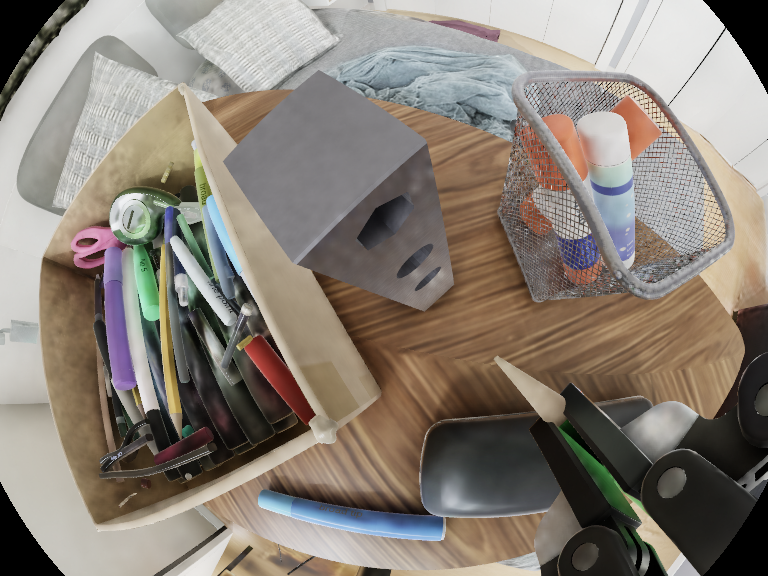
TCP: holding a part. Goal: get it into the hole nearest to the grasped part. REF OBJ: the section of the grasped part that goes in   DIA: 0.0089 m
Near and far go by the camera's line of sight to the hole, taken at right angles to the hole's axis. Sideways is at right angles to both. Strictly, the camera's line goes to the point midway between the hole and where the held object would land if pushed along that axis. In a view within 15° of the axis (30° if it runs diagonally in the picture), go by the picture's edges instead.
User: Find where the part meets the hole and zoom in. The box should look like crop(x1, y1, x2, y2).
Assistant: crop(330, 140, 610, 420)
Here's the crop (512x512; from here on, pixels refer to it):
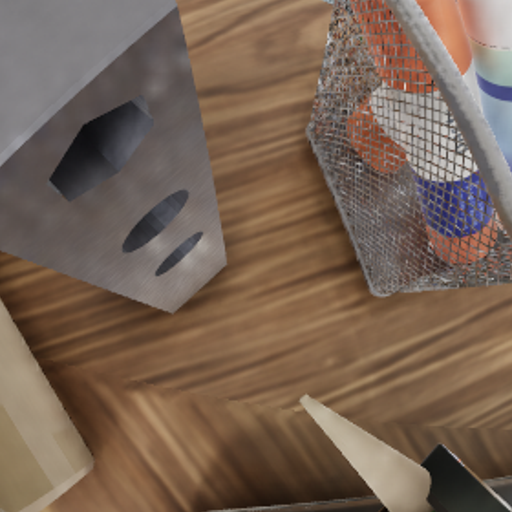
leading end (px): (302, 397)
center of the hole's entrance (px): (156, 221)
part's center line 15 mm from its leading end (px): (377, 463)
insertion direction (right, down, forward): [-0.64, -0.73, 0.26]
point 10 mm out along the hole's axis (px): (201, 270)
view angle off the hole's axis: 75 degrees
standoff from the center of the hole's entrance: 33 mm
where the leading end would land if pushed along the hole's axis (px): (148, 226)
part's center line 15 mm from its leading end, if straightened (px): (366, 472)
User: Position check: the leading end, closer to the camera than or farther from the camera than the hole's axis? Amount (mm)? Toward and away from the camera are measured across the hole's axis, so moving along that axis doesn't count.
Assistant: 1 mm closer
